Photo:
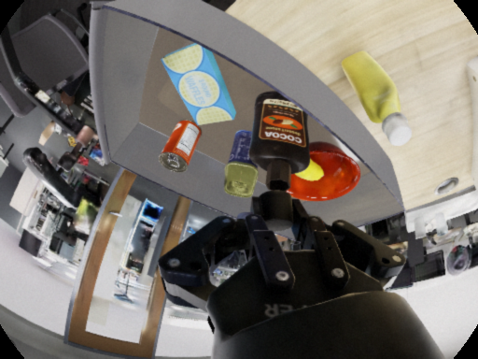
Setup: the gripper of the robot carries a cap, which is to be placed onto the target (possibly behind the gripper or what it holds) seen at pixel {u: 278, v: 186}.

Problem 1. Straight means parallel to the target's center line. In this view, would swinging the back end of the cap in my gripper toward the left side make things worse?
No
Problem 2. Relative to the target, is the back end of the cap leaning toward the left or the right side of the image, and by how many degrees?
Toward the right side, 7 degrees
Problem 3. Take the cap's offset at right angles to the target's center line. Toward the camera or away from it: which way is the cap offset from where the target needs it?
Toward
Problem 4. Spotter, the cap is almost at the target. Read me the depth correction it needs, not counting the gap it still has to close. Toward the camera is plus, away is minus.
-9.0 mm
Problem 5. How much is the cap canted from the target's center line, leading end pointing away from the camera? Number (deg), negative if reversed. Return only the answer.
0
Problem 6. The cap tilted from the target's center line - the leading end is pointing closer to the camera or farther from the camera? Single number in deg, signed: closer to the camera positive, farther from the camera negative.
0
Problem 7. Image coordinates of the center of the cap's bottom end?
[274, 198]
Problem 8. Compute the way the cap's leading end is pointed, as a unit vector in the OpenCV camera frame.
[0.06, -0.82, 0.57]
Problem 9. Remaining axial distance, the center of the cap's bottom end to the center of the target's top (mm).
19.3 mm
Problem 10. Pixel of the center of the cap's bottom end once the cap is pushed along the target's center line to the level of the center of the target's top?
[276, 180]
